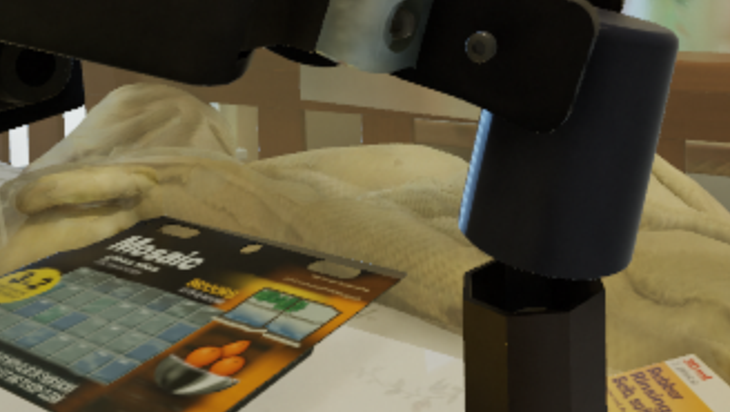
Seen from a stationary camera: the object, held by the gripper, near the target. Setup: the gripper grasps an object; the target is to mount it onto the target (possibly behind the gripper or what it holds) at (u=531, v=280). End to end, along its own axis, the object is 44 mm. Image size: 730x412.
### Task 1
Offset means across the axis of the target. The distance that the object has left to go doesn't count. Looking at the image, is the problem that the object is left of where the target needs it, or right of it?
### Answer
It's right of it.
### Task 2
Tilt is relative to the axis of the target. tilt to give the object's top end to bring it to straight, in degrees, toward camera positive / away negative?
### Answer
-3°
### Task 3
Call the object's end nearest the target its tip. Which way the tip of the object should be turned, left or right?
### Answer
It should be turned to the right.
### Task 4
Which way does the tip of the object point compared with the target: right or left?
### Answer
Left
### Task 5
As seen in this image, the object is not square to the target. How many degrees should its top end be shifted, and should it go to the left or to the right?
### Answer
13 degrees, to the left
